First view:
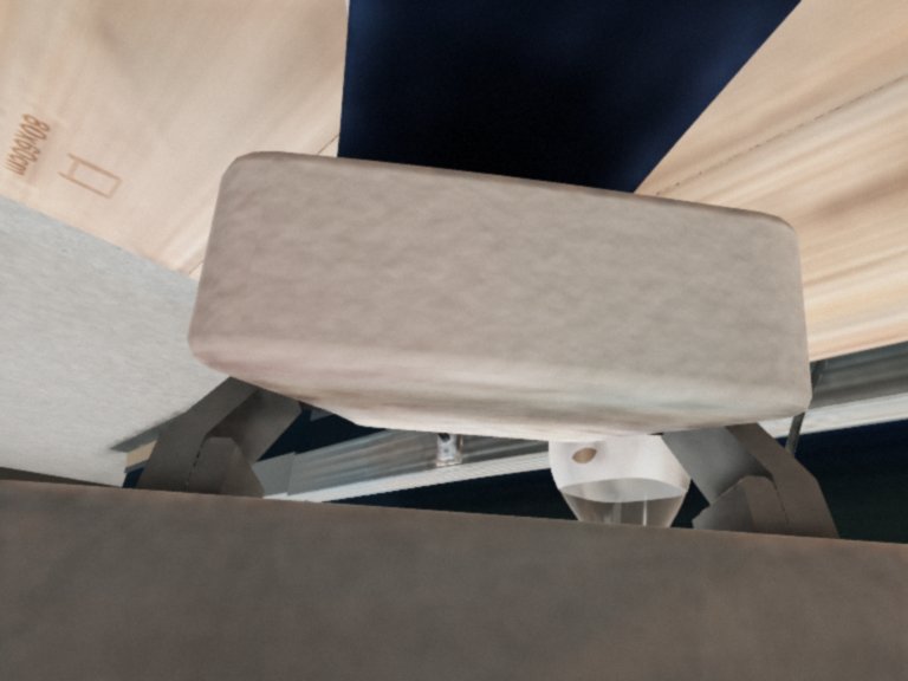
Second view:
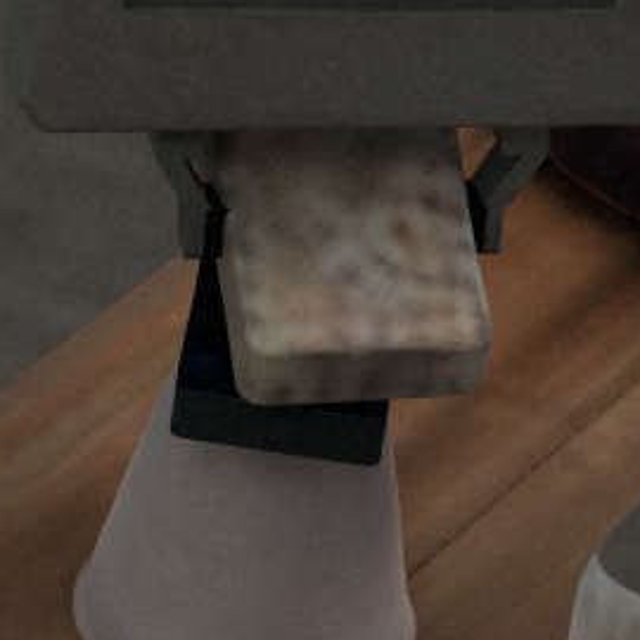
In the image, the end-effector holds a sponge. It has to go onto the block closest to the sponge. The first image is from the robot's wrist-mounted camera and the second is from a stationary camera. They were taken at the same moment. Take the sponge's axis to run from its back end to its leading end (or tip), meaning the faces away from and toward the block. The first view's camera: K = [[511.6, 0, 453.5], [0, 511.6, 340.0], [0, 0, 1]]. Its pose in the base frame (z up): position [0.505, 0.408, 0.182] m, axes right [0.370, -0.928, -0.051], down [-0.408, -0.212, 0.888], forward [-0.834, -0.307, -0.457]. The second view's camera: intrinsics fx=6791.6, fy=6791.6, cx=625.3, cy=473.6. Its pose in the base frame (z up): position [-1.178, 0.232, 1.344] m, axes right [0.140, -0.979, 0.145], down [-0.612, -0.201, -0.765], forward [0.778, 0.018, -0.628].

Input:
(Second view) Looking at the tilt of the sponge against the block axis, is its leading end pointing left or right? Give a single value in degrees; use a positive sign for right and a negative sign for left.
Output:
-3
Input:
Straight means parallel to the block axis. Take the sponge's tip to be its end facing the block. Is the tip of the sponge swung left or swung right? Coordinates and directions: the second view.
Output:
It's swung left.
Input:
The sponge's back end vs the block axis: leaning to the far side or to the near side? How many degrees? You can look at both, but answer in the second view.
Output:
14° to the near side
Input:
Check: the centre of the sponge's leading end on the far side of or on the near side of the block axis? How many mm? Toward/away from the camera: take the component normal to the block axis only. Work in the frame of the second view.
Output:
15.0 mm to the near side
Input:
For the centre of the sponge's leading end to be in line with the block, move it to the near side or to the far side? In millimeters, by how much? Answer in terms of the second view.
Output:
15.0 mm to the far side
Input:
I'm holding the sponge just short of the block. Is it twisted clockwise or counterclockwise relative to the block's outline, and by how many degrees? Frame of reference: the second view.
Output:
Counterclockwise, 14 degrees.
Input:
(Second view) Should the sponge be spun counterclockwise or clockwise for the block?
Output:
Clockwise
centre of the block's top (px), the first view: (474,201)
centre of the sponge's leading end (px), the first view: (492,309)
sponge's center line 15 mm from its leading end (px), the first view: (488,374)
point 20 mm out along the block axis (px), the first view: (471,280)
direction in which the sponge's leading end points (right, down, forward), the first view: [0.08, -0.97, 0.23]
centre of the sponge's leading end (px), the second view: (334,245)
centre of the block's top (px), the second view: (299,251)
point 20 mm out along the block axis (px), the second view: (307,198)
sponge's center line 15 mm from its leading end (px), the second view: (341,213)
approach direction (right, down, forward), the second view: [-0.15, 0.76, 0.63]
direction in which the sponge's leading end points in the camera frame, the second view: [-0.17, 0.59, 0.79]
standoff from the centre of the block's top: 15.9 mm
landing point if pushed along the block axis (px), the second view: (328,287)
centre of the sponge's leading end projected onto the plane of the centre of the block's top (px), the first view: (493,252)
